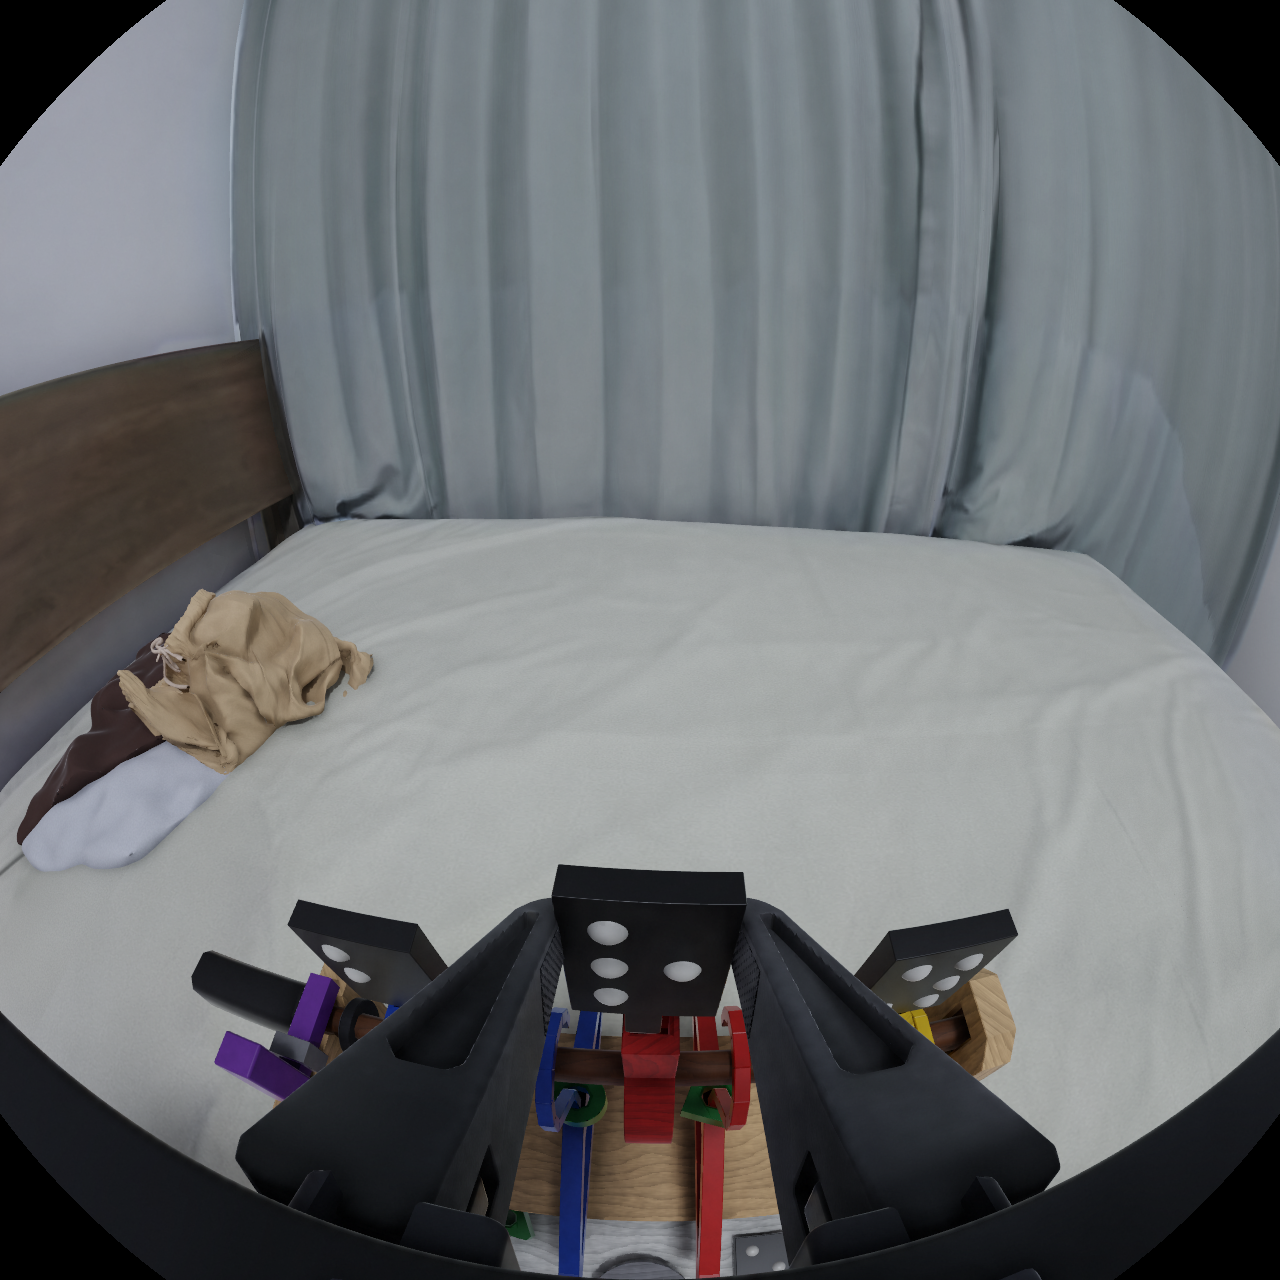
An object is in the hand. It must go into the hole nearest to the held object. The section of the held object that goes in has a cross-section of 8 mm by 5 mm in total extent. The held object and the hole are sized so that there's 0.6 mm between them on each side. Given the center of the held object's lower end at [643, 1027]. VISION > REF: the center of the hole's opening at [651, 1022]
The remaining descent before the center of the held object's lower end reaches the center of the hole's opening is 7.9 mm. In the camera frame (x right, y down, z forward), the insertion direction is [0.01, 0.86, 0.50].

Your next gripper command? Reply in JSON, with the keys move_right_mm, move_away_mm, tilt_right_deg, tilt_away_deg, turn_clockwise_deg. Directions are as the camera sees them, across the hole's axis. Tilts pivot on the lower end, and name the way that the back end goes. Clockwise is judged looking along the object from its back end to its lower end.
{"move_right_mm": 1.9, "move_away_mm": 4.4, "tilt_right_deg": -1, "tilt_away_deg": -4, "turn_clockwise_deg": -1}

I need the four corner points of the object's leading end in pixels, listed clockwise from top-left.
[628, 1019], [658, 1021], [657, 1035], [627, 1034]

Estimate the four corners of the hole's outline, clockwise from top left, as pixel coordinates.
[631, 1009], [671, 1009], [671, 1034], [630, 1034]

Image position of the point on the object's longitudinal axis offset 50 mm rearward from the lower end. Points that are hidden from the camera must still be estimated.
[648, 910]

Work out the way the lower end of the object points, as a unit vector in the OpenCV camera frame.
[-0.01, 0.90, 0.44]

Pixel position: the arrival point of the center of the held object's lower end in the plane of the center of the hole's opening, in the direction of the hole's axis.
[643, 1037]
